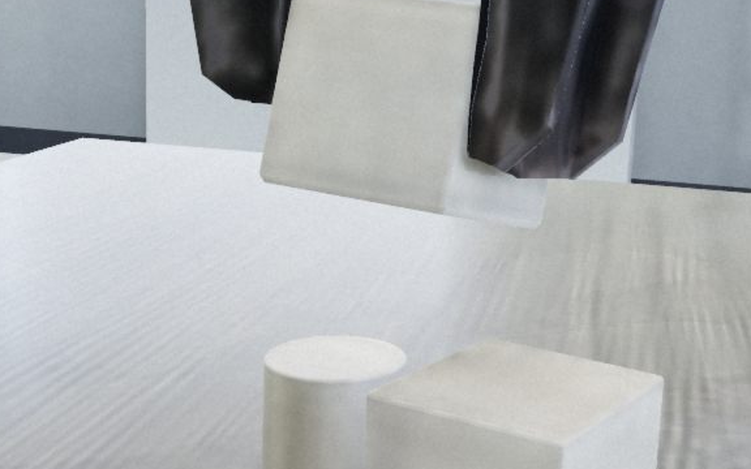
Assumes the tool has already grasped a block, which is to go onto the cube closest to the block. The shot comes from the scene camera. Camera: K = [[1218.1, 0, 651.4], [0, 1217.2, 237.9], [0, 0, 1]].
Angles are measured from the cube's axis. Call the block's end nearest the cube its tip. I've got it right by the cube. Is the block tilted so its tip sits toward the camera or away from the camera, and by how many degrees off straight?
Tip toward the camera, 11°
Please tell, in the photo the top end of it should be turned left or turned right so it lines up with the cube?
left
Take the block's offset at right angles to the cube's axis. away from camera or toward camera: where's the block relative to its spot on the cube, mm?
away from camera, 16.7 mm
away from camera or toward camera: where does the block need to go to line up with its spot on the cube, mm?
toward camera, 16.7 mm
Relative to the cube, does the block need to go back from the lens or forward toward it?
Forward toward the lens, 16.7 mm.
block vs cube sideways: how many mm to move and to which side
17.0 mm, right
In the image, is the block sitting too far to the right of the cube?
No
